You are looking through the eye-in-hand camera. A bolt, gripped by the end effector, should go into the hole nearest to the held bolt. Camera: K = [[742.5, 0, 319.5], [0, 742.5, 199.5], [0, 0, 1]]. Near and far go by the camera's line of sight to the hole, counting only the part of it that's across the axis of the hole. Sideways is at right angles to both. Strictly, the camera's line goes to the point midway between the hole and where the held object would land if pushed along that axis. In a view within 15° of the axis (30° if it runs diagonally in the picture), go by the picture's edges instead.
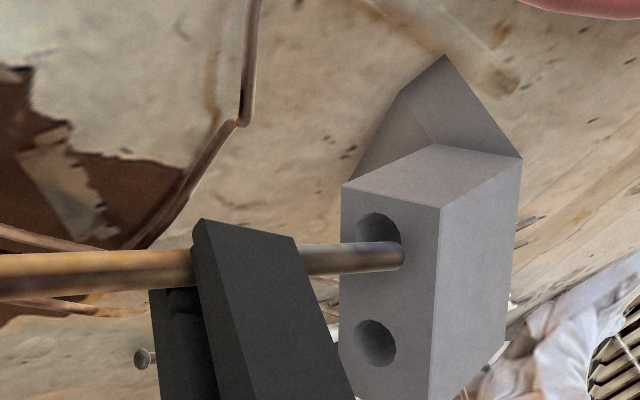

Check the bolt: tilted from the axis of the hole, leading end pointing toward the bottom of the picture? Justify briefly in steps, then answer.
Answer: Leading end at (396, 255)
50 mm back along its center line: (184, 267)
If it were straight, that would be at (222, 367)
The difference has a component of 105.8 px toward the top of the picture
At about 6.91 px/mm, that's 105.8 / 6.91 = 15.3 mm
Its tail end leans asin(15.3 / 50) = 18° that way, so its leading end points toward the bottom of the picture
Answer: Yes

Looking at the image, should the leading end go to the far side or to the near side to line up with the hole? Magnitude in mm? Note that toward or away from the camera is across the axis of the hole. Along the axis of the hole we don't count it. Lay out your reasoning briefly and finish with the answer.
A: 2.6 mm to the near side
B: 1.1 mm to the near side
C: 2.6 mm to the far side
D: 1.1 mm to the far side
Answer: Leading end at (396, 255), hole at (377, 238)
Gap along the axis ≈ 1.3 mm
Pushed straight in, it lands at (400, 253)
Its miss has a component of 10.8 px to the near side
Scale that way ≈ 4.08 px/mm
Offset = 10.8 / 4.08 = 2.6 mm
Answer: C

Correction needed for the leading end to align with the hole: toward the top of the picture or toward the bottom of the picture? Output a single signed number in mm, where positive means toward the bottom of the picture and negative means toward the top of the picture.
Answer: -4.8

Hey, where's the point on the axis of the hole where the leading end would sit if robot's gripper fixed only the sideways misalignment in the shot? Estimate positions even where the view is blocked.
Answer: (374, 240)
